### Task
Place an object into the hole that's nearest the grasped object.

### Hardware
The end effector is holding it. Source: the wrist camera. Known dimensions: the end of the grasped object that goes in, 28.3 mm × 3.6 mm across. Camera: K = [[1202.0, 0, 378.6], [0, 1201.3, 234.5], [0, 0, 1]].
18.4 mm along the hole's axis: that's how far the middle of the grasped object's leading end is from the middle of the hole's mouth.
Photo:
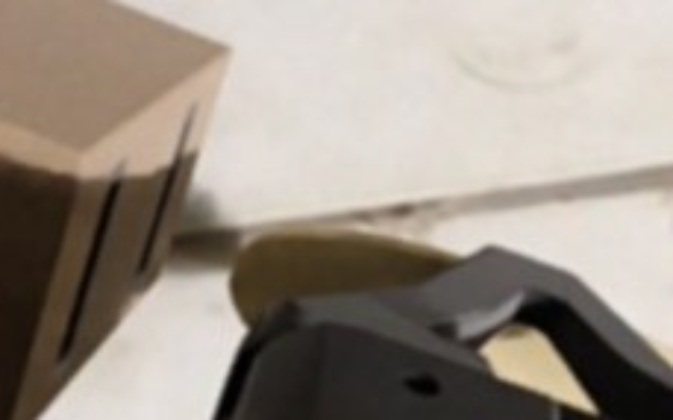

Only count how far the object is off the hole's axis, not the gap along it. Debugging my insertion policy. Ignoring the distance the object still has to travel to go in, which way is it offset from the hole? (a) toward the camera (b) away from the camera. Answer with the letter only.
b
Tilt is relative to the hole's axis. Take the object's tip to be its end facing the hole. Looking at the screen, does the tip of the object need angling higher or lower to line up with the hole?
Lower
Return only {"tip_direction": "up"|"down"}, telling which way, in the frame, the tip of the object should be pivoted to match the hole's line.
{"tip_direction": "down"}
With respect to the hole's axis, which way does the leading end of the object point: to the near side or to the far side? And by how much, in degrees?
3 degrees to the far side
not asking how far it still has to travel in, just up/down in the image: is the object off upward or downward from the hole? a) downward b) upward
b
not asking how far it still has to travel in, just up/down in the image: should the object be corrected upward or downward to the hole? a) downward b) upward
a
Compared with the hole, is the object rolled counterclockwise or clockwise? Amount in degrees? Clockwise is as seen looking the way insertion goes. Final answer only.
1 degree counterclockwise
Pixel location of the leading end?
[235, 264]
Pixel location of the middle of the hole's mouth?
[88, 273]
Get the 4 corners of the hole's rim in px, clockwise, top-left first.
[109, 185], [122, 174], [68, 353], [54, 369]
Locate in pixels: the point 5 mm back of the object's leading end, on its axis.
[266, 278]
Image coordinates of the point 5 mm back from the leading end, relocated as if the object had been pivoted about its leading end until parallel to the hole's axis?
[266, 277]
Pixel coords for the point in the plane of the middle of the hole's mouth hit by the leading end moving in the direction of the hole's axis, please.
[119, 218]
